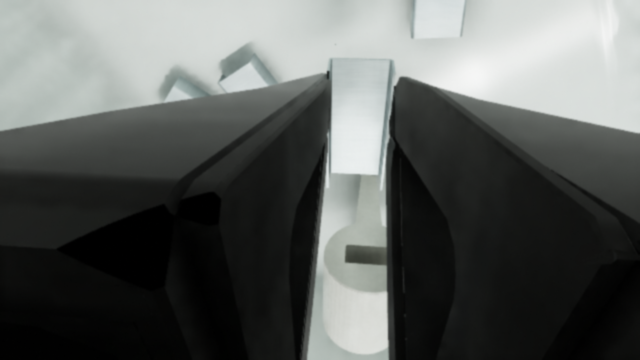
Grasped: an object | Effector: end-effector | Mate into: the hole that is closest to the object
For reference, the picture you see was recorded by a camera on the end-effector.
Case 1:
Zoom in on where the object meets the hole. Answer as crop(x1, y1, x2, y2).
crop(190, 50, 480, 340)
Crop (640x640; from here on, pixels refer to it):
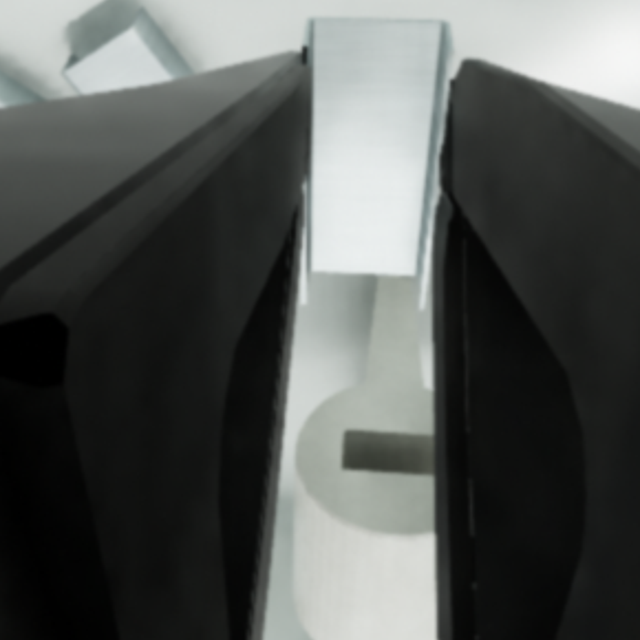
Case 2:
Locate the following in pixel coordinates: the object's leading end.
(362, 288)
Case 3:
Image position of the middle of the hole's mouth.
(395, 452)
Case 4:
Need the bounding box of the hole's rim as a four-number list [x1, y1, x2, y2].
[341, 429, 449, 476]
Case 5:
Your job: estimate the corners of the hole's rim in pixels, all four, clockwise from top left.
(343, 429), (446, 436), (449, 476), (341, 469)
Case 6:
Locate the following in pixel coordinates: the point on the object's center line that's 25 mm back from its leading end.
(375, 78)
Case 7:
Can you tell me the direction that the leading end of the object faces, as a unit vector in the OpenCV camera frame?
[0.01, 0.77, 0.64]
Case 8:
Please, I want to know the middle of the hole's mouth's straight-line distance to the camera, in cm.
12.4 cm
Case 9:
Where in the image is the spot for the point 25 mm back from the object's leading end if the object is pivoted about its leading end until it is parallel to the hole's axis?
(378, 78)
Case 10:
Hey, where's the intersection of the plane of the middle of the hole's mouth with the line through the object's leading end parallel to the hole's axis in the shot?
(349, 460)
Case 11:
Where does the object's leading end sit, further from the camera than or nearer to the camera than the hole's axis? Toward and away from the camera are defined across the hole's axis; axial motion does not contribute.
nearer
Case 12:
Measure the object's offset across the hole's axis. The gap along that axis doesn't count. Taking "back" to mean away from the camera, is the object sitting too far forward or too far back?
too far forward
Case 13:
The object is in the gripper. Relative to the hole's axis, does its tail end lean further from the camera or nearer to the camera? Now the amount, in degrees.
0°
